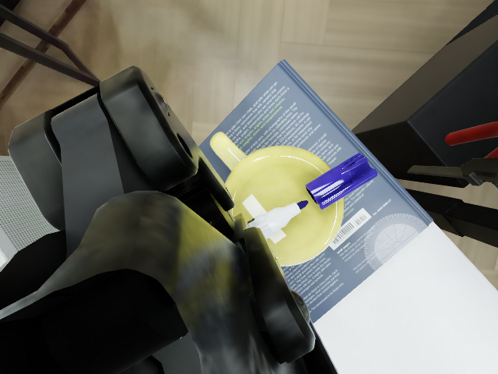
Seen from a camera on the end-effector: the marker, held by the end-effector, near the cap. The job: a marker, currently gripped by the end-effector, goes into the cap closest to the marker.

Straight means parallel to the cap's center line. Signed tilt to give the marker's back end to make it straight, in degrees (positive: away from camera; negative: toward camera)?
+9°
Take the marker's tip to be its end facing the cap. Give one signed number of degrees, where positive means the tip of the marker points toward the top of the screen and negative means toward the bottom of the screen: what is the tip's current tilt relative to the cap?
-2
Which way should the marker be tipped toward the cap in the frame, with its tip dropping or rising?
rising
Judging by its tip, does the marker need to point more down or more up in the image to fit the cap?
up
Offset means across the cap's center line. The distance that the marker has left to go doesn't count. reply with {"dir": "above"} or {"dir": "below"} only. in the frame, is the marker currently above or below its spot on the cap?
{"dir": "below"}
